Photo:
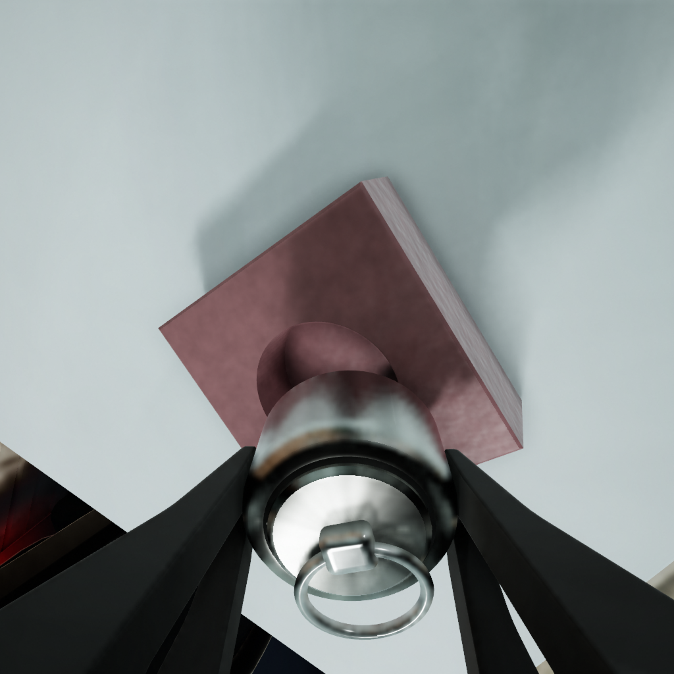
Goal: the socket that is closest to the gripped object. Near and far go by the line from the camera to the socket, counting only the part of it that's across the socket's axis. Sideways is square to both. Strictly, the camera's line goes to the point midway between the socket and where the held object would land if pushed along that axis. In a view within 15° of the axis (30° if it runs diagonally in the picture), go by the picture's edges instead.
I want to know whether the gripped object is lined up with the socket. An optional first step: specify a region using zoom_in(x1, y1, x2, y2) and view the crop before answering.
zoom_in(170, 230, 570, 630)
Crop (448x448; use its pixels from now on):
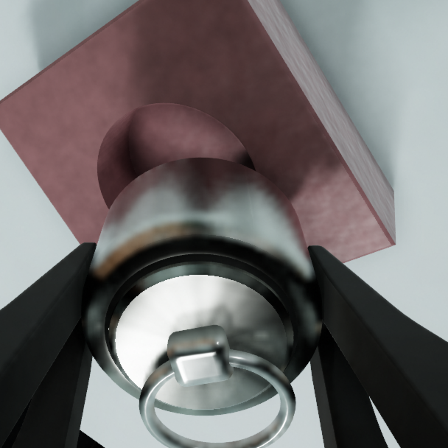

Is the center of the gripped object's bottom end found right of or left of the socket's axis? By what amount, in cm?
1.36 cm right

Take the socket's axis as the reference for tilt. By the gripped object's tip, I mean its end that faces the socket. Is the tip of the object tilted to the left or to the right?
The tip is tilted to the left.

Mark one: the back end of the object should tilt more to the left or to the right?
left

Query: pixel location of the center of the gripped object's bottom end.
[201, 246]

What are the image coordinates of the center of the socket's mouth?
[174, 184]

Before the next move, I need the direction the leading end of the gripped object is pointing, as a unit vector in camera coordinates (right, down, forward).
[0.03, -0.36, 0.93]

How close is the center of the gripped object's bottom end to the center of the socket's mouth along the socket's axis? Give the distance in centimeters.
2.08 cm

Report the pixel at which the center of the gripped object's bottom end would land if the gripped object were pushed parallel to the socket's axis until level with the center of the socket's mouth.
[225, 202]

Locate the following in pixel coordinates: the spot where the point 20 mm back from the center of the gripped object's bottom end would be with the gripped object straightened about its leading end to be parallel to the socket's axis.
[170, 303]

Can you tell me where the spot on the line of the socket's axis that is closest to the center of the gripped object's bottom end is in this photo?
[143, 224]
